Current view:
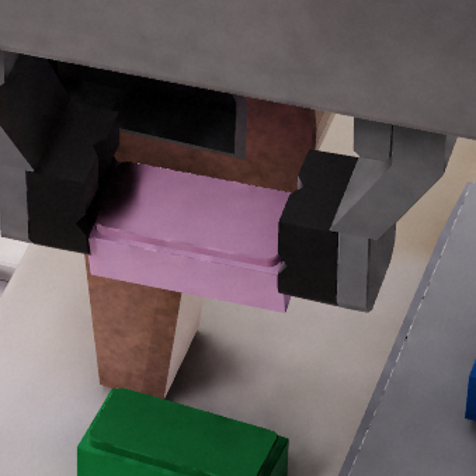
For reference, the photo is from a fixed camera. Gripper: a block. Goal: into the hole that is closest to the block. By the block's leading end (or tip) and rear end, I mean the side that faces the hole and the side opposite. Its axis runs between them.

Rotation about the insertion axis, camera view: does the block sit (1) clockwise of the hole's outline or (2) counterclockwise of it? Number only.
2

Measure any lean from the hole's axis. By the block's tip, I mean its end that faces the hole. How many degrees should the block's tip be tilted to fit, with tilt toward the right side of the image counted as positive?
5°

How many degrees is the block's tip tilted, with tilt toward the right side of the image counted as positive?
-5°

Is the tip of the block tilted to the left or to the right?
The tip is tilted to the left.

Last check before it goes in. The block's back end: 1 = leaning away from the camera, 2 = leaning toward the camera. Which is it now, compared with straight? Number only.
1

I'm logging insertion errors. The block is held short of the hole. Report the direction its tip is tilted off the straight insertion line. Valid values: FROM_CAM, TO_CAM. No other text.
TO_CAM

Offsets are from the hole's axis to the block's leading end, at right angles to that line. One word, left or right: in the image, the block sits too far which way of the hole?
right
